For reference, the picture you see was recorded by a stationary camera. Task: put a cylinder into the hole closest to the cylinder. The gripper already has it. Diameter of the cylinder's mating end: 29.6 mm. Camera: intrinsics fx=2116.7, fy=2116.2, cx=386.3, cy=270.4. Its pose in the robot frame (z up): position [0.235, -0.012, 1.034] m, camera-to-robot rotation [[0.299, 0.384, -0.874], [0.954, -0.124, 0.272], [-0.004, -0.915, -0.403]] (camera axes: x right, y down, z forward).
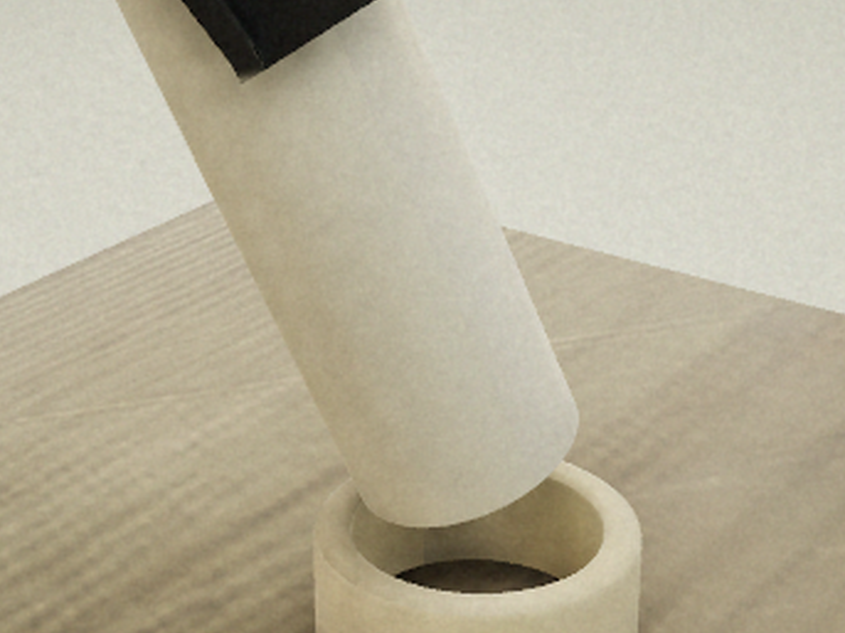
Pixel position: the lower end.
[468, 449]
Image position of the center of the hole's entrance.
[477, 521]
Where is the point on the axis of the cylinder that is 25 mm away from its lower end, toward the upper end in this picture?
[397, 291]
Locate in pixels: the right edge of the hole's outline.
[607, 524]
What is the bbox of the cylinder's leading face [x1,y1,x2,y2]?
[359, 377, 578, 528]
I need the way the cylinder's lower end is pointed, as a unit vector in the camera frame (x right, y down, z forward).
[0.36, 0.81, 0.47]
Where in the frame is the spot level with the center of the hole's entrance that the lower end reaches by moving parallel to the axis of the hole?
[467, 509]
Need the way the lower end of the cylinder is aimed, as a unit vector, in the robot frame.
[0.01, 0.37, -0.93]
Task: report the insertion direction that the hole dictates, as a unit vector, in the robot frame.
[0.00, 0.00, -1.00]
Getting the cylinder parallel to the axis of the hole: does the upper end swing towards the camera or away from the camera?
Away
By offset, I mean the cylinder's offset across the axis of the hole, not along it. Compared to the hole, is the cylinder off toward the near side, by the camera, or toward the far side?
Toward the far side, 3 mm.
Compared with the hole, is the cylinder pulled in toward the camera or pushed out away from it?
Pushed out
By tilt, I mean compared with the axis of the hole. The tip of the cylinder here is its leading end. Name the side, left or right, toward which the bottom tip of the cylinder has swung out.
right
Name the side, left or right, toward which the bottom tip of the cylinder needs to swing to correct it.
left
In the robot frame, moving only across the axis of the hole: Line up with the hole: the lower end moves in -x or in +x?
+x
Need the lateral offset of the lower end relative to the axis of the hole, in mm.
3
